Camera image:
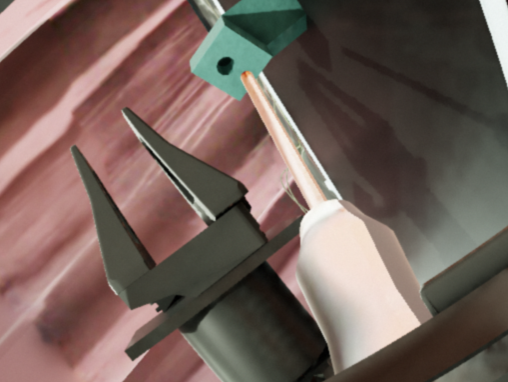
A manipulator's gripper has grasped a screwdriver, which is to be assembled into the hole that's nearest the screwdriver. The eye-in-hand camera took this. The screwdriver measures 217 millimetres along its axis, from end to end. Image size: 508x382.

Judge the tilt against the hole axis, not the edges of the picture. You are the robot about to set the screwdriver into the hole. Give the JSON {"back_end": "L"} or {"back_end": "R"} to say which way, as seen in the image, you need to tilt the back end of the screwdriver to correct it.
{"back_end": "L"}

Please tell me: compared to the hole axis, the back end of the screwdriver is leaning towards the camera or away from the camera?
Away

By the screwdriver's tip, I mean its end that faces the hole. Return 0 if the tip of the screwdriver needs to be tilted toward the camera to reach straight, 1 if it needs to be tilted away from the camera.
1
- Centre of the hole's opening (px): [226, 66]
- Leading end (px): [246, 76]
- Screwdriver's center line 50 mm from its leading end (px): [273, 132]
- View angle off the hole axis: 21°
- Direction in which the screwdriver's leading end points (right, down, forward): [-0.29, -0.47, 0.83]
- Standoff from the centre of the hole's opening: 21.7 mm
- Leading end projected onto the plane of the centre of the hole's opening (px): [240, 61]
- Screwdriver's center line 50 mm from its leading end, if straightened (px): [266, 123]
